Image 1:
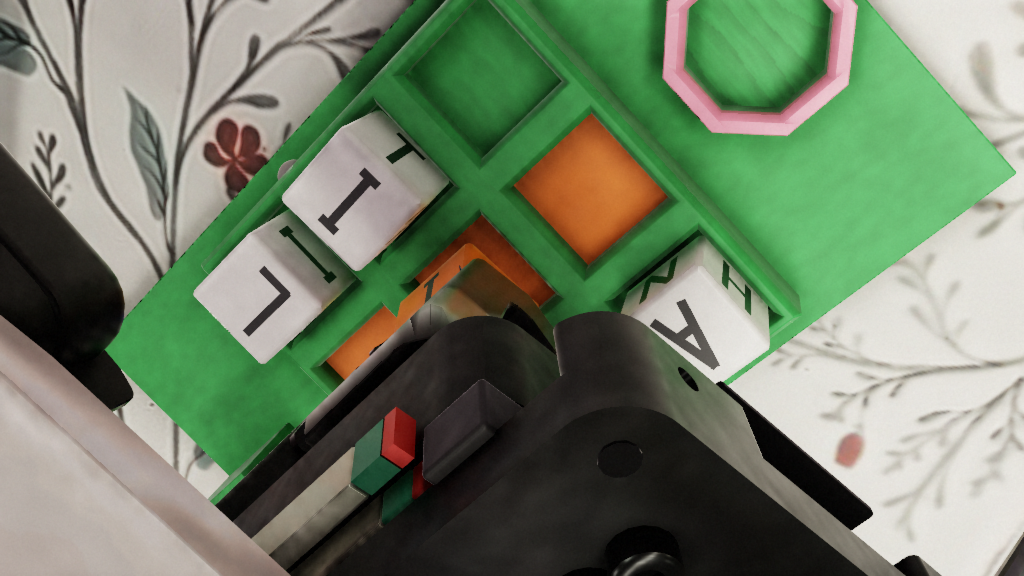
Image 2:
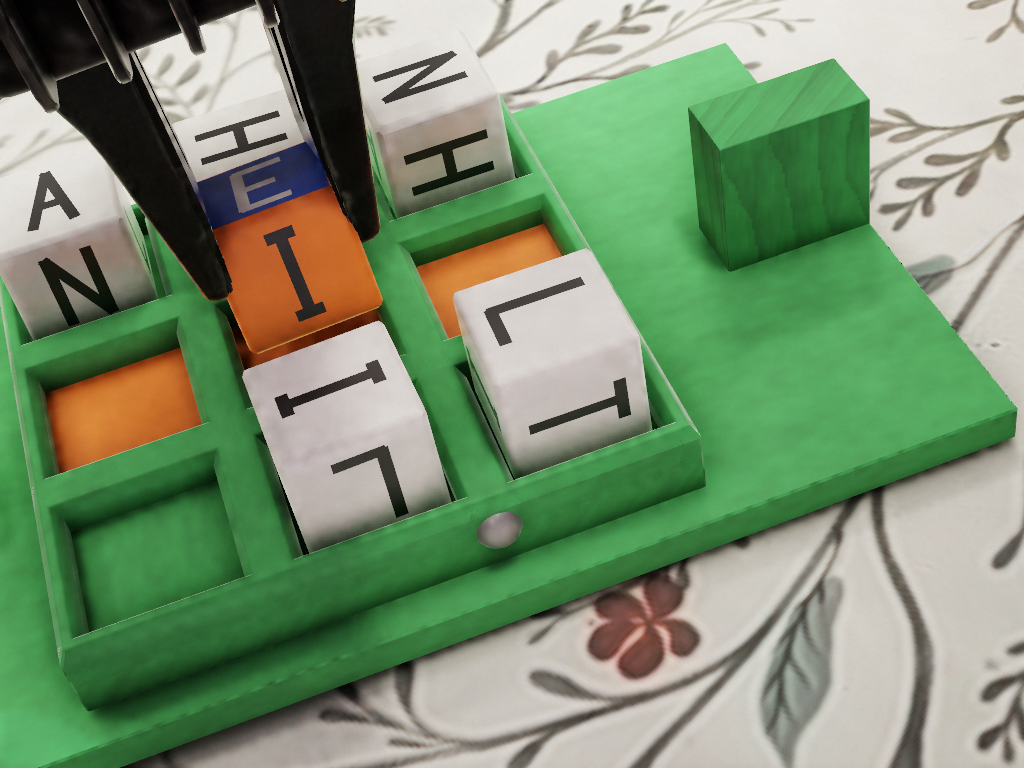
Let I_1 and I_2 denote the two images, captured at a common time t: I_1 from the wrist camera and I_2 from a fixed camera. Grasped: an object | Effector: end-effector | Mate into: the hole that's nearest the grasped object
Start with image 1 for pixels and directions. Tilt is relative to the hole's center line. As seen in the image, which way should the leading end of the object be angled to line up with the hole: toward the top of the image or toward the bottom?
bottom

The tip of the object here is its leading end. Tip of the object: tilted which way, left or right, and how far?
12° to the left

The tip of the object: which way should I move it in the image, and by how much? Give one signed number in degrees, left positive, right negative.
-12°

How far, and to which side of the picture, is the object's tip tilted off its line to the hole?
12° to the left

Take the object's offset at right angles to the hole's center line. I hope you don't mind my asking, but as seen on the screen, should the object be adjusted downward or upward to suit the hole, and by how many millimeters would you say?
Upward, 1.2 mm

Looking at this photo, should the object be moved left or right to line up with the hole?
It should be moved right.

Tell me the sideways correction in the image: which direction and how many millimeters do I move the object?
Right, 0.9 mm
